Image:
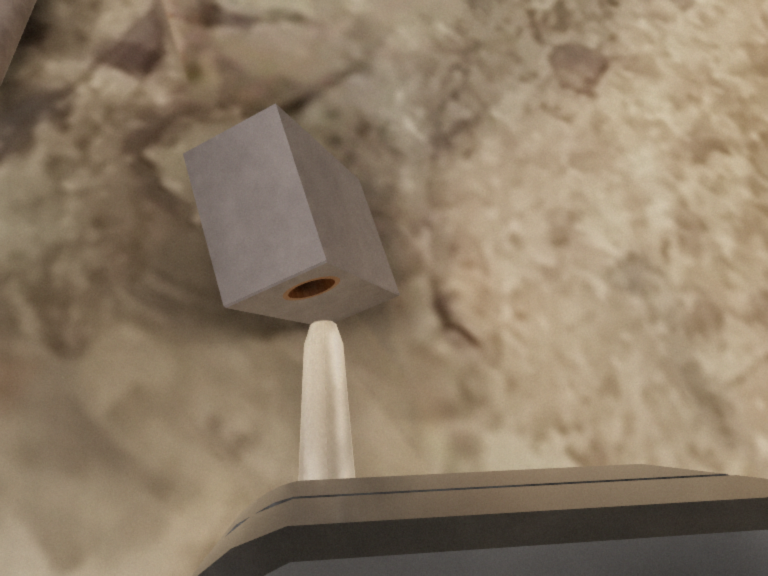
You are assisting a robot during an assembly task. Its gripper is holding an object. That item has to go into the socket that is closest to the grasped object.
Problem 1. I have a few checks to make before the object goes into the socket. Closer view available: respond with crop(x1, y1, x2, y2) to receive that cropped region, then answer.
crop(220, 230, 460, 470)
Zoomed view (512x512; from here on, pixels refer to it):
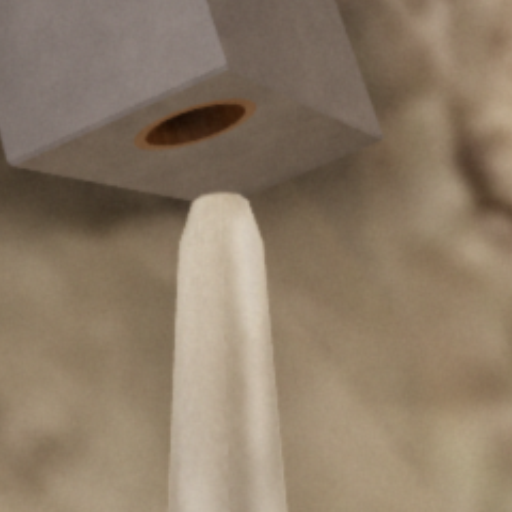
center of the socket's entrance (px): (195, 125)
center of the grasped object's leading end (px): (220, 197)
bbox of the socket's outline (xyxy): [146, 103, 245, 145]
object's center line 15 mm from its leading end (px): (222, 331)
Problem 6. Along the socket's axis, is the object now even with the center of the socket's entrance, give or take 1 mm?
no
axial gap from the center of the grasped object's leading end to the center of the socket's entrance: 10 mm
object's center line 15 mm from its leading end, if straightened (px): (260, 324)
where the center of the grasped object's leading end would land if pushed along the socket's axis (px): (194, 116)
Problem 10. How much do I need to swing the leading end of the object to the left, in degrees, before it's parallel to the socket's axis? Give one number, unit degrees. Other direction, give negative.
15.9
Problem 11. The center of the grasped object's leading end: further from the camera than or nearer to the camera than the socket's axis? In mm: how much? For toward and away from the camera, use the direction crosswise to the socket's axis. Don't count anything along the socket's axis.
4 mm nearer
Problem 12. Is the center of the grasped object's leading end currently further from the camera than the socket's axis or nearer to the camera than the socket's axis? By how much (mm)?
4 mm nearer
